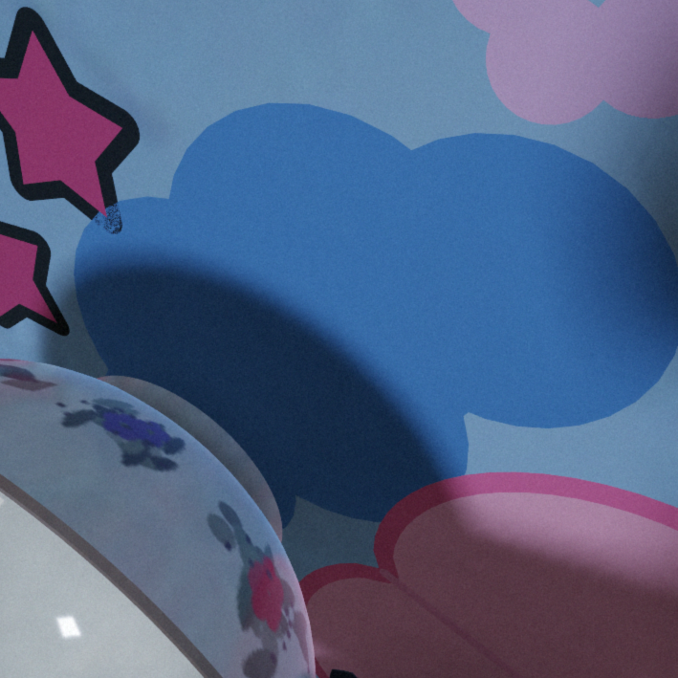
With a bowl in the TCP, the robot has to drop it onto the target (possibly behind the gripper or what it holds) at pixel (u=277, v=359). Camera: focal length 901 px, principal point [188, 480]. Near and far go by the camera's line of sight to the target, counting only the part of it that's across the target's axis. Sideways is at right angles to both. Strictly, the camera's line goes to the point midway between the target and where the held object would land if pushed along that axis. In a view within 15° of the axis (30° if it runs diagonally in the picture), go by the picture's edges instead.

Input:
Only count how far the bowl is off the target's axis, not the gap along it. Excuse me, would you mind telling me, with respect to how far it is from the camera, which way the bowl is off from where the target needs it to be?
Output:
Too far from the camera
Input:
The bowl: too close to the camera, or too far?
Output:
Too far
